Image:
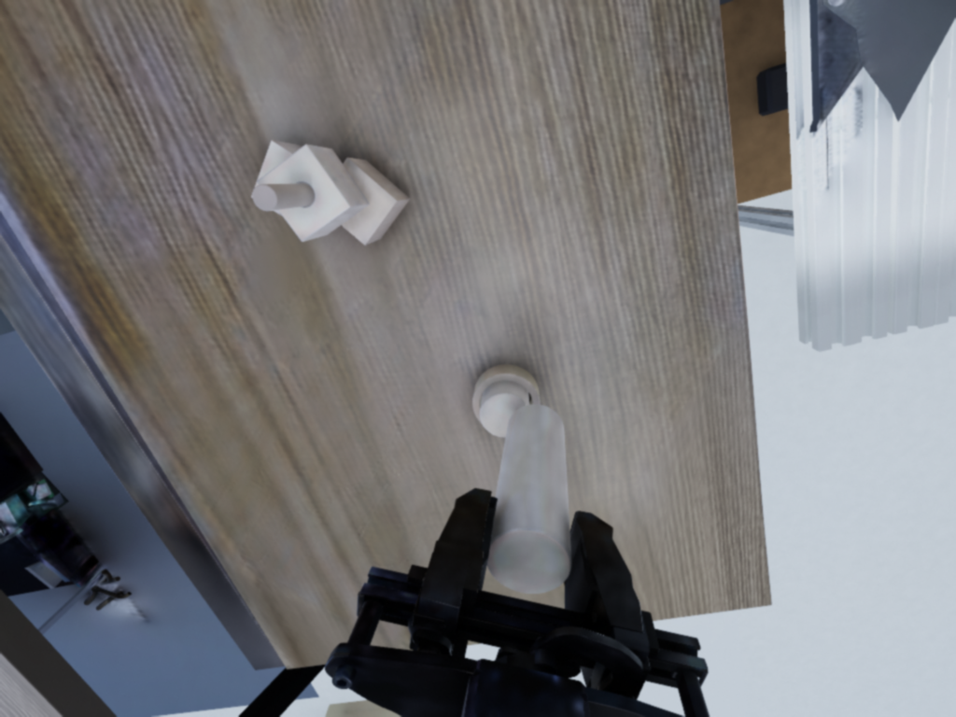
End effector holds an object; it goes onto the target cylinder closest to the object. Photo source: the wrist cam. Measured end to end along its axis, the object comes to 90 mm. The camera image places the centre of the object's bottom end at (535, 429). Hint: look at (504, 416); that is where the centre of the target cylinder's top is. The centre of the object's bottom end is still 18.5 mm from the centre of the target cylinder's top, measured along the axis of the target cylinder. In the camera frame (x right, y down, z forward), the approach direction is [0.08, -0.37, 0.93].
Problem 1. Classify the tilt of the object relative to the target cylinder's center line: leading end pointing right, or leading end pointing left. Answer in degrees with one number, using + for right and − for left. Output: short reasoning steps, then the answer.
Leading end at (535, 429)
50 mm back along its center line: (532, 489)
If it were straight, that would be at (540, 489)
The difference has a component of 8.2 px left
At about 2.37 px/mm, that's 8.2 / 2.37 = 3.5 mm
Its rear end leans asin(3.5 / 50) = 4° that way, so its leading end points right
Answer: 4
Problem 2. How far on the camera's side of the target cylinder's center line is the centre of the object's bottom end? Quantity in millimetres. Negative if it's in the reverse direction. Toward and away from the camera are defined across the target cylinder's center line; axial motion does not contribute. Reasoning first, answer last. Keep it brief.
Leading end at (535, 429), target cylinder at (504, 416)
Gap along the axis ≈ 18.5 mm
Pushed straight on, it lands at (534, 412)
Its miss has a component of 3.7 px toward the camera
Scale that way ≈ 1.56 px/mm
Offset = 3.7 / 1.56 = 2.4 mm
Answer: 2.4
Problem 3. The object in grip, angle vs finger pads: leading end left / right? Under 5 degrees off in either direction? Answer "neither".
neither
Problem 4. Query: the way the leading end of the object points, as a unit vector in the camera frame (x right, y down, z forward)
[0.15, -0.37, 0.92]
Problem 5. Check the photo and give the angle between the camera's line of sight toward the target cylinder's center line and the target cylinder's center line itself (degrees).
29
